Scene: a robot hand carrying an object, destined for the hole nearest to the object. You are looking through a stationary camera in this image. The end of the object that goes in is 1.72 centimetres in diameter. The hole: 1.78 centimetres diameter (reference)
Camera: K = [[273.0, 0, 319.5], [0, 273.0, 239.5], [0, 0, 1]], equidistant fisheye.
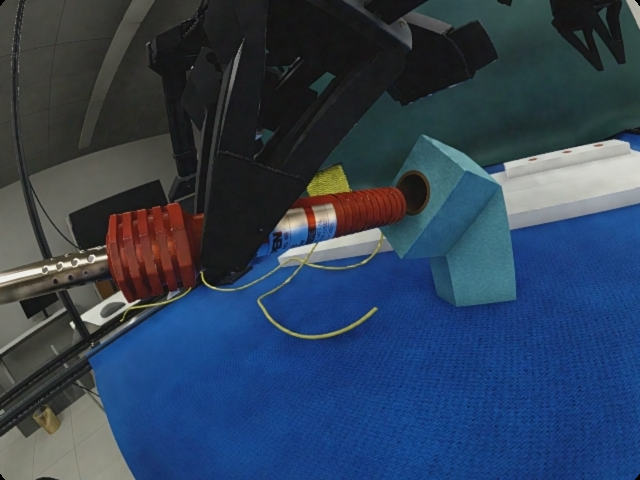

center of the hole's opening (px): (411, 192)
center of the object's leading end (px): (393, 205)
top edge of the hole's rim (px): (413, 174)
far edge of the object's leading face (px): (380, 203)
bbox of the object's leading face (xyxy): [380, 186, 407, 223]
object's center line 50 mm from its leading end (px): (297, 222)
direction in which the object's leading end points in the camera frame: [0.83, -0.20, 0.52]
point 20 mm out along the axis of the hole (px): (382, 187)
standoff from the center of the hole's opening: 8.3 mm
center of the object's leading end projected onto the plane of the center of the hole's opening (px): (405, 206)
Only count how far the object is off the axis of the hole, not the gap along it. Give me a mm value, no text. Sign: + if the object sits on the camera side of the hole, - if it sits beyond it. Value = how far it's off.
-3.1
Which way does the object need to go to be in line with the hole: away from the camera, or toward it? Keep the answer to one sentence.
It needs to go toward the camera.
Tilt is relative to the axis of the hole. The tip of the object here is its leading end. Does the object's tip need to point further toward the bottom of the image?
Yes
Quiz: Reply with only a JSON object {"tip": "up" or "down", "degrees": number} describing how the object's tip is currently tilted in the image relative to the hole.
{"tip": "up", "degrees": 11}
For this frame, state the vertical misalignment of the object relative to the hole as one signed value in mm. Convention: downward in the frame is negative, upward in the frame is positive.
-7.0 mm
